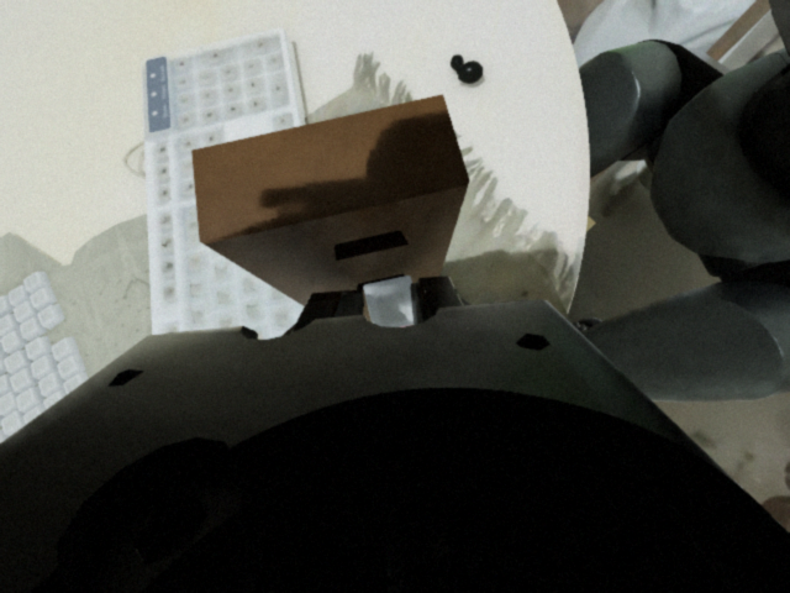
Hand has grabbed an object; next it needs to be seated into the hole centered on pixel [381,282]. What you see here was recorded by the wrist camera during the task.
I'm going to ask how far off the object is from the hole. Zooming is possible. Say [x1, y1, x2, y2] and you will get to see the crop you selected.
[310, 210, 460, 360]
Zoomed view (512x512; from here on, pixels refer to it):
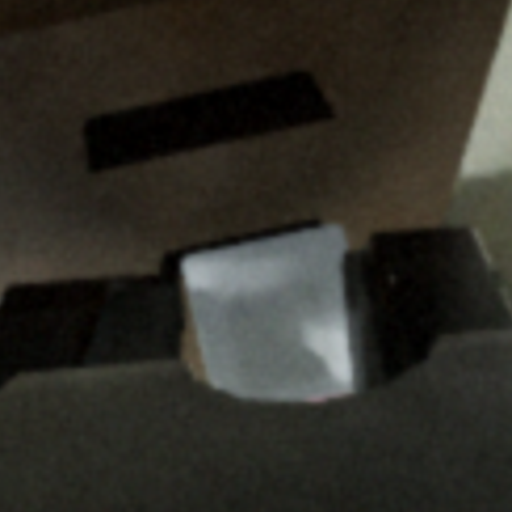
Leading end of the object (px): (261, 245)
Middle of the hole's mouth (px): (244, 248)
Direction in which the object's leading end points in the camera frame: [-0.21, -0.95, -0.21]
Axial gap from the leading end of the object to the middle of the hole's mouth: 4 mm
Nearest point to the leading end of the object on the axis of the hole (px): (251, 283)
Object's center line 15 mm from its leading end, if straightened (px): (295, 400)
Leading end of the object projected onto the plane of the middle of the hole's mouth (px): (252, 207)

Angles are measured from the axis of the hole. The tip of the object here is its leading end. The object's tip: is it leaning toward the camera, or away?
toward

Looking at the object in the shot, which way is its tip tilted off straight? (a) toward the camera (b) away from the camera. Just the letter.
a

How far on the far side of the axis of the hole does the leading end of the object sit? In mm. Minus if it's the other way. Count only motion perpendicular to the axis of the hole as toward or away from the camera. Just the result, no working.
-13

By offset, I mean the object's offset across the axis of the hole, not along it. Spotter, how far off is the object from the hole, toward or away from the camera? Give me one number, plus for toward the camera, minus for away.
+13 mm
